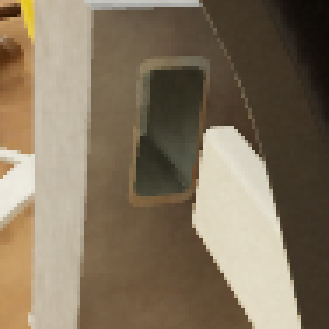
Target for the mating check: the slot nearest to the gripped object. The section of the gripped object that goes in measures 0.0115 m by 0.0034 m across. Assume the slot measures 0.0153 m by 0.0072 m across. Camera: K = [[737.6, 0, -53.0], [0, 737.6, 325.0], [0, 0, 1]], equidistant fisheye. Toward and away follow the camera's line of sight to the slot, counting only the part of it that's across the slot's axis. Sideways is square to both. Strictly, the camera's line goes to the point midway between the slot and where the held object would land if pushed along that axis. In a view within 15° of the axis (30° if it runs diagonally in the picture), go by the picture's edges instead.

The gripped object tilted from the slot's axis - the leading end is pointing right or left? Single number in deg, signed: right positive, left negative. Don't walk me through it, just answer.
4
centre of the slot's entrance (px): (169, 134)
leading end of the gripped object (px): (211, 175)
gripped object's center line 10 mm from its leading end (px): (256, 239)
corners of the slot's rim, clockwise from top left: (143, 69), (206, 66), (190, 192), (133, 198)
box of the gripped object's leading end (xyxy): [189, 122, 234, 224]
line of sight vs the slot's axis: 36 degrees
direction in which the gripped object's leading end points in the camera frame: [-0.15, -0.70, 0.69]
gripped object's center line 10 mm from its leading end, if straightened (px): (259, 231)
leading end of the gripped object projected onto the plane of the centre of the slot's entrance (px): (172, 132)
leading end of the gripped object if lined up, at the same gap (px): (207, 177)
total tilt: 5 degrees
